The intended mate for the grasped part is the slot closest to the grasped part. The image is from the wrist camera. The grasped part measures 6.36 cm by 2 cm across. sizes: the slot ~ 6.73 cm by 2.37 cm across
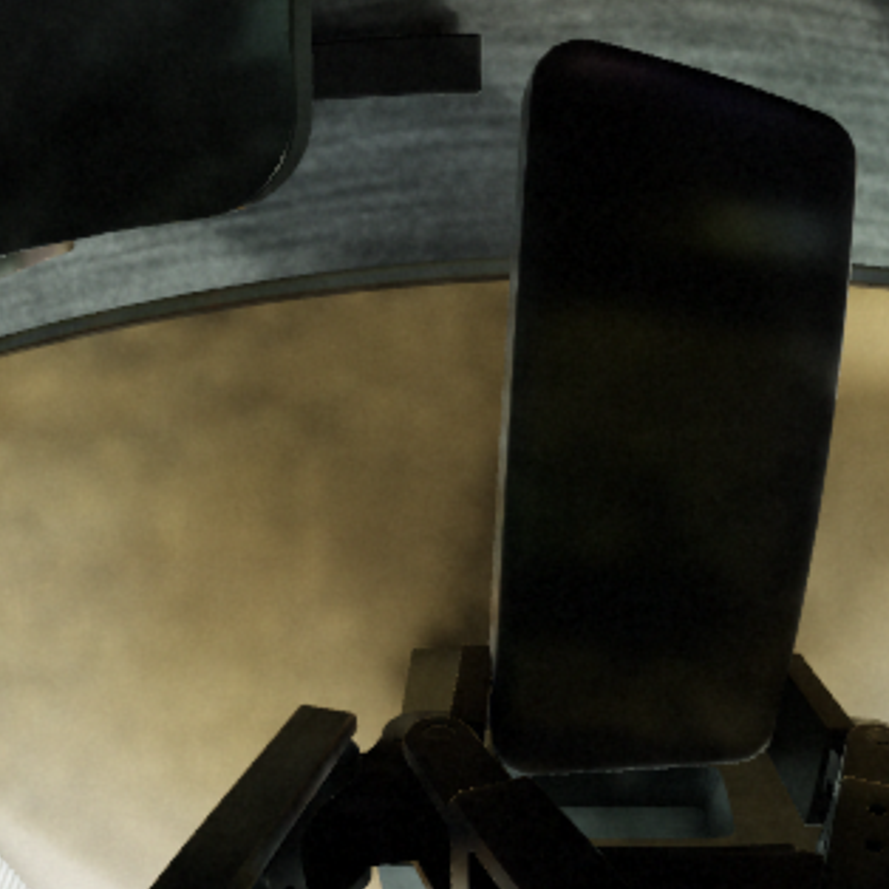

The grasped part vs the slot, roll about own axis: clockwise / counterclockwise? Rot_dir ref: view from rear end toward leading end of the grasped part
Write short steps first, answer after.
Across its leading end, its midline runs from [507, 752] to [737, 743]
Matched to the slot, that would run from [506, 746] to [740, 748]
So it's rolled about 5° counterclockwise
=> Counterclockwise
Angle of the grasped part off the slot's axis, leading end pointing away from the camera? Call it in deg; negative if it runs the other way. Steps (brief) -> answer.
Leading end at [626, 748]
50 mm back along its center line: [652, 542]
If it were straight, that would be at [660, 564]
The difference has a component of 24.9 px away from the camera
At about 2.71 px/mm, that's 24.9 / 2.71 = 9.2 mm
Its rear end leans asin(9.2 / 50) = 11° that way, so its leading end points towards the camera
=> -11
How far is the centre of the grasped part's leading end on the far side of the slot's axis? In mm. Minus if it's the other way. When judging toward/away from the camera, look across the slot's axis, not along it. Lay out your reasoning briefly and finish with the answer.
Leading end at [626, 748], slot at [598, 800]
Gap along the axis ≈ 20.6 mm
Pushed straight in, it lands at [615, 804]
Its miss has a component of 1.2 px towards the camera
Scale that way ≈ 3.1 px/mm
Offset = 1.2 / 3.1 = 0.4 mm
=> -0.4
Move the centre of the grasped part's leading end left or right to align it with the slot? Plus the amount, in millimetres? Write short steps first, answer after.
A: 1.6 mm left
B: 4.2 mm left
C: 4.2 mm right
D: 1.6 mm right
Leading end at [626, 748], slot at [598, 800]
Gap along the axis ≈ 20.6 mm
Pushed straight in, it lands at [615, 804]
Its miss has a component of 17.1 px right
Scale that way ≈ 4.03 px/mm
Offset = 17.1 / 4.03 = 4.2 mm
=> B
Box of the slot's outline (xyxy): [459, 761, 737, 837]
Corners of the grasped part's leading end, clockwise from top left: [504, 729], [725, 721], [751, 767], [510, 779]
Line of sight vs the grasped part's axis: 54°
